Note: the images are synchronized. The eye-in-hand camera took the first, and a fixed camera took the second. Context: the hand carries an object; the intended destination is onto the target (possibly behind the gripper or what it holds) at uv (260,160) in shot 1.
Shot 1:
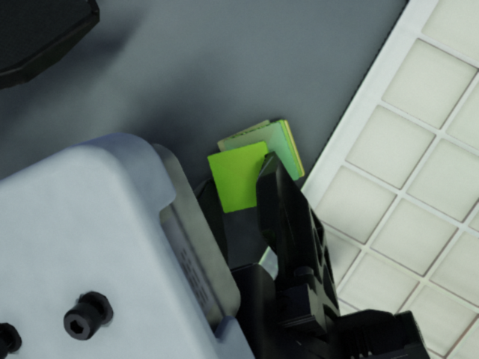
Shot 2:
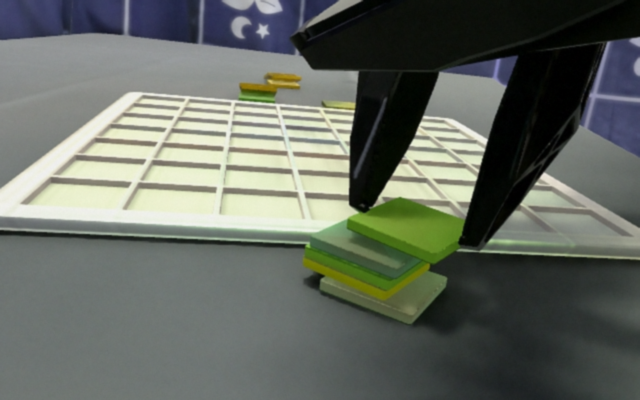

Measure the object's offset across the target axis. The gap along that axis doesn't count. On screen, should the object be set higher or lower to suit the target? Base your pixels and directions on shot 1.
higher
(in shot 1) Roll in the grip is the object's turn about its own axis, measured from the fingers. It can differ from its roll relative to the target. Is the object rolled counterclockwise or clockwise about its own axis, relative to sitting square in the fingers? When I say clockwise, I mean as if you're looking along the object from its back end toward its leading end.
Clockwise
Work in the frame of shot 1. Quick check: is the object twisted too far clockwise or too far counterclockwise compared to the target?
clockwise
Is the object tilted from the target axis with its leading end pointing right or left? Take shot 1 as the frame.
Right
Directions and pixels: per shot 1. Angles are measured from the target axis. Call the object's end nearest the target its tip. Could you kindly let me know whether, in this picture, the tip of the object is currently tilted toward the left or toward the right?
The tip is tilted toward the right.
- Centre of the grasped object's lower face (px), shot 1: x=245, y=176
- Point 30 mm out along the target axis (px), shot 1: x=248, y=175
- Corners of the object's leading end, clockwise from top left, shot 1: x=209, y=155, x=265, y=140, x=282, y=198, x=226, y=211
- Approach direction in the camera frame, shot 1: [0.20, -0.23, 0.95]
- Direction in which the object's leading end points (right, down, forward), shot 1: [0.23, -0.21, 0.95]
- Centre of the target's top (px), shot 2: x=377, y=237
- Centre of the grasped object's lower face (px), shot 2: x=413, y=232
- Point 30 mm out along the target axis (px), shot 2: x=393, y=129
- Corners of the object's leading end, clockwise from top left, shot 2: x=344, y=228, x=398, y=206, x=480, y=236, x=433, y=265
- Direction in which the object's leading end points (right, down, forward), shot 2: [-0.10, 0.93, 0.36]
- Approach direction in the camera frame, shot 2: [-0.10, 0.94, 0.33]
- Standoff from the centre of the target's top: 2.9 mm
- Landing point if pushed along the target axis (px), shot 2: x=411, y=242
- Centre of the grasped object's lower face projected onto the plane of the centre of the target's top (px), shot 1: x=246, y=175
